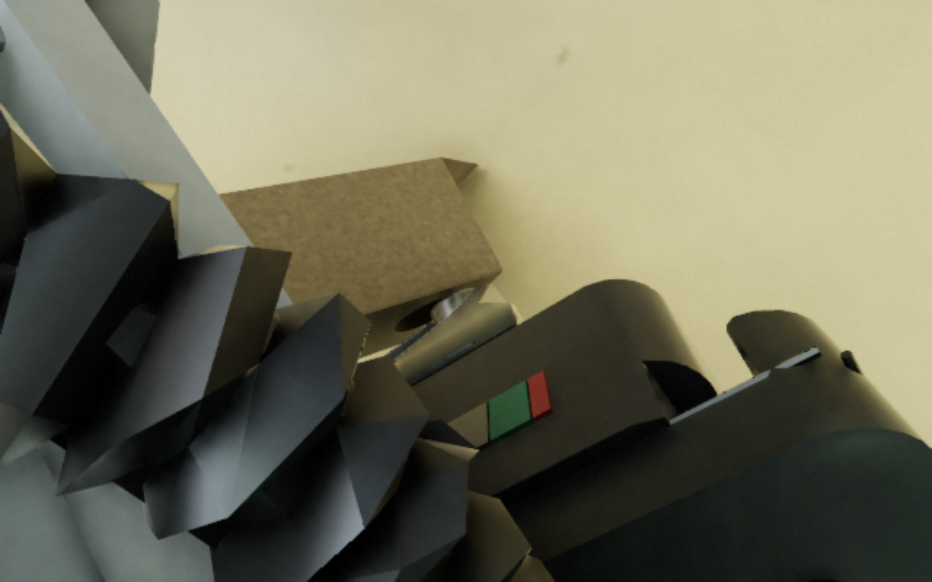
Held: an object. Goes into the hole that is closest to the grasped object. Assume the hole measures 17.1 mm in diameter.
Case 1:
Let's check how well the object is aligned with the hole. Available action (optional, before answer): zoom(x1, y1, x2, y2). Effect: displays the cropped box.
zoom(330, 180, 520, 370)
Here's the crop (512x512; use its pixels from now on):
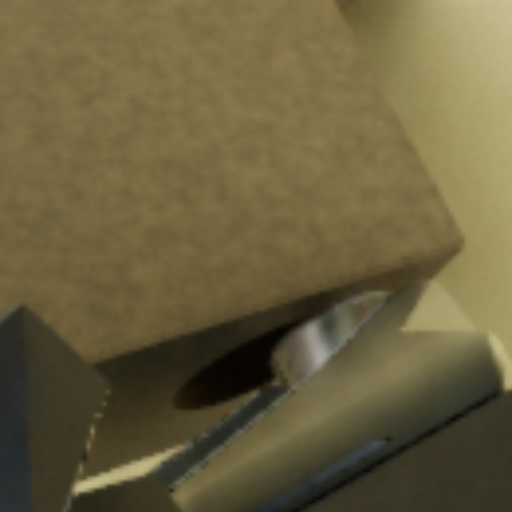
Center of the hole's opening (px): [262, 361]
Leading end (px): [333, 326]
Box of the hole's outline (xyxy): [172, 310, 351, 410]
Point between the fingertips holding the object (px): [373, 394]
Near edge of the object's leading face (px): [326, 307]
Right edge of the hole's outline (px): [350, 316]
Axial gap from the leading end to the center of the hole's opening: 0.9 mm
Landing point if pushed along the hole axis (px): [329, 317]

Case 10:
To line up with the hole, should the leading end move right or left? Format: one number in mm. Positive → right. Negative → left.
-6.8

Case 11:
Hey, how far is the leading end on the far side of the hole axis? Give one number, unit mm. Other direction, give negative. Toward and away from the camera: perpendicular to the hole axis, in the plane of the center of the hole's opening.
-3.2

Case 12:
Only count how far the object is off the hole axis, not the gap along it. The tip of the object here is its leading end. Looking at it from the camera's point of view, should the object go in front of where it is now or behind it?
behind
